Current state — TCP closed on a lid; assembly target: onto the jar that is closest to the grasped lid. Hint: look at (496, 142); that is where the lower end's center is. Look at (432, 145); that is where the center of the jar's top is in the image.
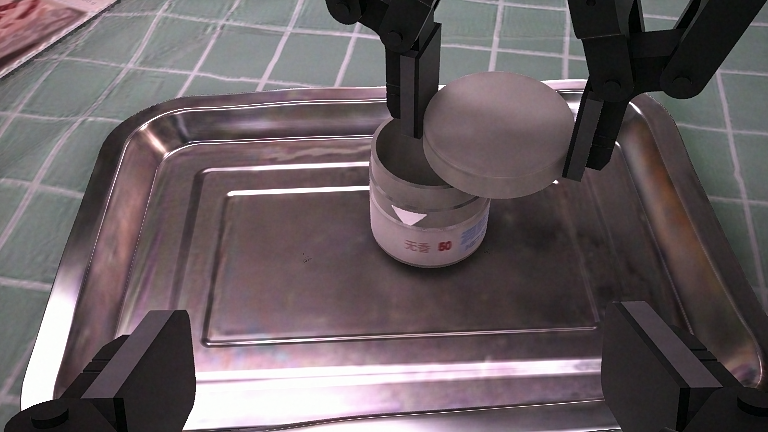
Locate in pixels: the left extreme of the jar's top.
(371, 140)

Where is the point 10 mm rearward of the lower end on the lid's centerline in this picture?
(498, 123)

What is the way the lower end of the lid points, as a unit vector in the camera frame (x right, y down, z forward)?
[0.04, 0.61, 0.79]

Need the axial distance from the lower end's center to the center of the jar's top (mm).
4.7

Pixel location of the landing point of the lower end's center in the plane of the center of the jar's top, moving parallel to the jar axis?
(494, 152)

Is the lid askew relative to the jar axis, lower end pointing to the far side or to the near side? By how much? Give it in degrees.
4 deg to the far side

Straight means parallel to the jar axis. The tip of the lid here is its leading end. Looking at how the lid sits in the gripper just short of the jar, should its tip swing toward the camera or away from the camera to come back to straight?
Its tip should swing 4° toward the camera.

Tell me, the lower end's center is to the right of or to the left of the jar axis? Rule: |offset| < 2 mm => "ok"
Right

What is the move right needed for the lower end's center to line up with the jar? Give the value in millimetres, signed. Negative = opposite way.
-23.3
